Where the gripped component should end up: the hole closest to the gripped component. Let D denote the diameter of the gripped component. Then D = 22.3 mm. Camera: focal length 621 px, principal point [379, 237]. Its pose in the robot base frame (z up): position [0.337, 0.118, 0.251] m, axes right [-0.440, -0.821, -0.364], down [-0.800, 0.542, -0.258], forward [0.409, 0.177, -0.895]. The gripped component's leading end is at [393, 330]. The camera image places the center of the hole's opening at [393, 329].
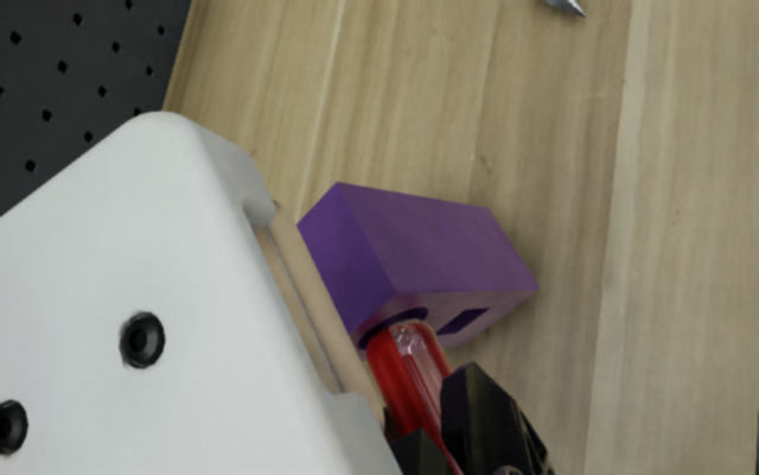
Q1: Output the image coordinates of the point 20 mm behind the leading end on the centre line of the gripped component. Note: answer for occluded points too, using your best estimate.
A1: [421, 390]
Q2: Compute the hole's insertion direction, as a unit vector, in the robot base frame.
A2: [1.00, 0.00, 0.00]
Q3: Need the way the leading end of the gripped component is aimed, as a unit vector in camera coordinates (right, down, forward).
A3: [-0.39, -0.81, 0.43]
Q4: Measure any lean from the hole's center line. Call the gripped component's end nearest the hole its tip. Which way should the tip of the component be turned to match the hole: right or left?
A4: Left
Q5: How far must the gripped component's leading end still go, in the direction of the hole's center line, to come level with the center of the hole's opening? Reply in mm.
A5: 0 mm
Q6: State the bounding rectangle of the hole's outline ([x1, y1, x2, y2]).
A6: [357, 307, 428, 349]
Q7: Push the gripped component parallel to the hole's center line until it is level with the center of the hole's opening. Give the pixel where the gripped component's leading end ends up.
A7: [392, 329]
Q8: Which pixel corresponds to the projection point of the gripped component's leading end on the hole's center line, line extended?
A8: [393, 330]
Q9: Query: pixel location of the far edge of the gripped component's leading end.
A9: [397, 338]
